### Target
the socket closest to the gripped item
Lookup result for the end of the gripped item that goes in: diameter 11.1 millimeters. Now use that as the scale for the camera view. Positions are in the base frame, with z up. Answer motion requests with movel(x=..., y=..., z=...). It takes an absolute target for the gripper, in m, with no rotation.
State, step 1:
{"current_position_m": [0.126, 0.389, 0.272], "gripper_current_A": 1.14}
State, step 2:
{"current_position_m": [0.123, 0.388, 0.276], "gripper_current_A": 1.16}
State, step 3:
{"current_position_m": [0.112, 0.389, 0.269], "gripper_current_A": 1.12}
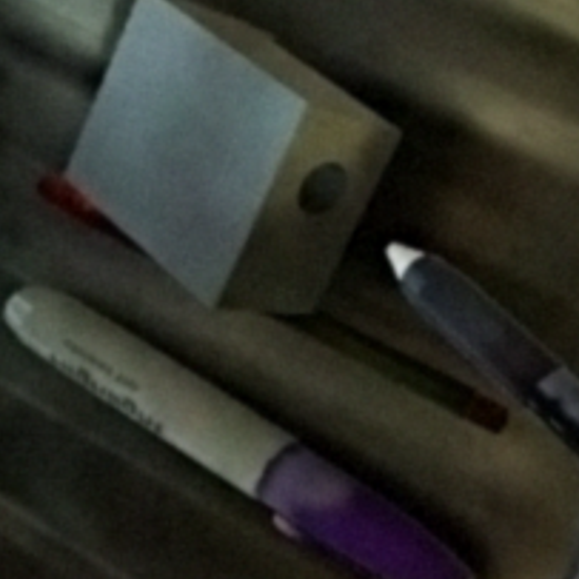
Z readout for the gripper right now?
0.269 m

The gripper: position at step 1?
[0.126, 0.389, 0.272]
